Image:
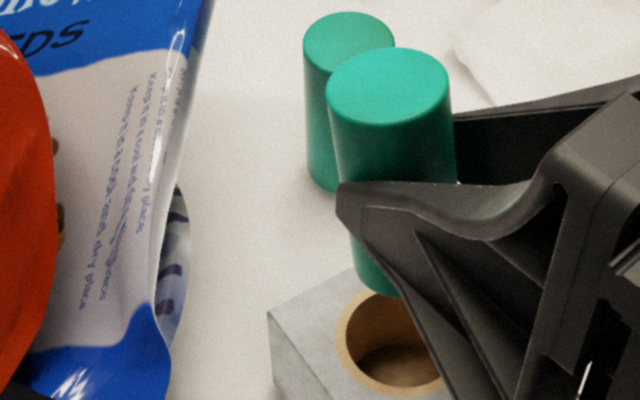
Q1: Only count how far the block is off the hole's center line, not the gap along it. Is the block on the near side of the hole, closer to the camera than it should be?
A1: No

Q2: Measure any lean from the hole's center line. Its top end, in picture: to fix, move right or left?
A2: right

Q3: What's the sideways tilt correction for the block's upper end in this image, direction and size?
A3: Right, 8°

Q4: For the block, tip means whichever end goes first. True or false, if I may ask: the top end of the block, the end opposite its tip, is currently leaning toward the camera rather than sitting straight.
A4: False

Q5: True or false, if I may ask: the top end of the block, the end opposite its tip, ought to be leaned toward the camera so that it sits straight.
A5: True

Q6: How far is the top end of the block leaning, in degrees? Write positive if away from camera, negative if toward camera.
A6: +7°
